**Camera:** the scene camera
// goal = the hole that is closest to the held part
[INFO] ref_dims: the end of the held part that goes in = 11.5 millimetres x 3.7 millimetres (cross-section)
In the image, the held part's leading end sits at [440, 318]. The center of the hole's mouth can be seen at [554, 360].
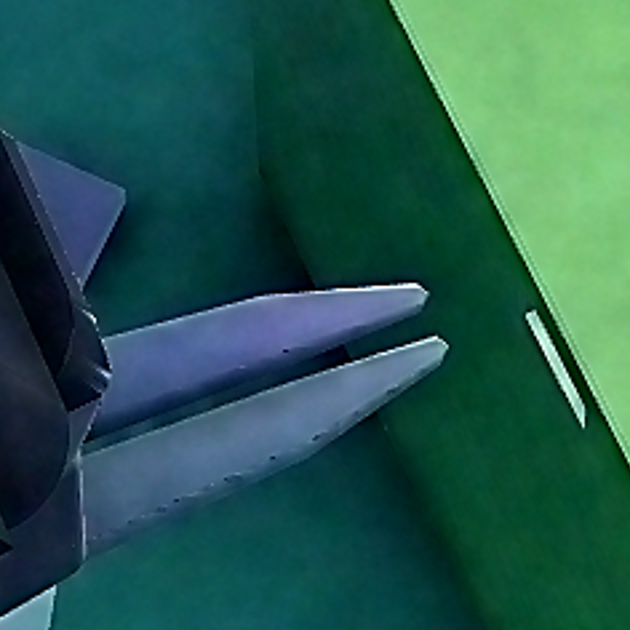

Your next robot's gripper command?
Tilt the held part's back end 2° down in the image and 4° away from the camera, pivoting on its leading end. Move the held part 7.2 mm down in the image. Then guide it straight in.

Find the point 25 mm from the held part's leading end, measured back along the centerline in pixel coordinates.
[175, 414]

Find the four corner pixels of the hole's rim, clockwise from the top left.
[526, 292], [585, 408], [583, 429], [524, 314]

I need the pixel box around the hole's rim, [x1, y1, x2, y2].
[524, 292, 585, 429]

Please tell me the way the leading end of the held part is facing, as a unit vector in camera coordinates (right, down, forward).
[0.90, -0.31, 0.33]

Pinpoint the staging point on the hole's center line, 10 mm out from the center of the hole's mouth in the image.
[450, 403]

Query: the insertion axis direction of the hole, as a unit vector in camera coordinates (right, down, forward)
[0.90, -0.35, 0.25]

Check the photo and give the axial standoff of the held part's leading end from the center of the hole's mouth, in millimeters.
8.0 mm

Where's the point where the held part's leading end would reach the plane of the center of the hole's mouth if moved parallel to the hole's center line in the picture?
[522, 285]

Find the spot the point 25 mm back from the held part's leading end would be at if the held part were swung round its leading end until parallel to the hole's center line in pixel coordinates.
[175, 426]
